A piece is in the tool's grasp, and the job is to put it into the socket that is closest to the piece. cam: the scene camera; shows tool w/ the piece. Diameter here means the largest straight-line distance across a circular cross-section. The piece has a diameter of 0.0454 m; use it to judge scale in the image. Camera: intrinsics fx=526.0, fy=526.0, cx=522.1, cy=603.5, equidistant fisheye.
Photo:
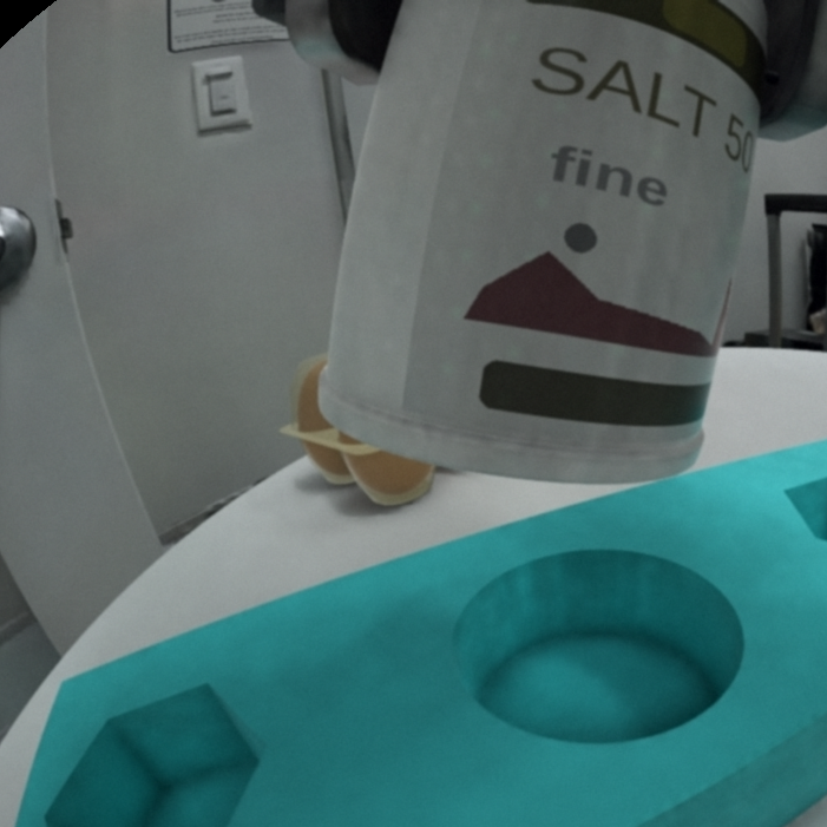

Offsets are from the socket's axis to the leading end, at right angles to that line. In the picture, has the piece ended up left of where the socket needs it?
Yes

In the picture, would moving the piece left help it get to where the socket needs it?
No

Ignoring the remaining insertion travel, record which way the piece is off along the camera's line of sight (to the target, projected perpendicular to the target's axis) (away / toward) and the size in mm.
Toward, 2.4 mm

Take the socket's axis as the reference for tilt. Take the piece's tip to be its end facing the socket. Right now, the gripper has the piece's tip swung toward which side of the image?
Left

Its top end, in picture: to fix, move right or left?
left

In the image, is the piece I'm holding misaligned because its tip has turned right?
No
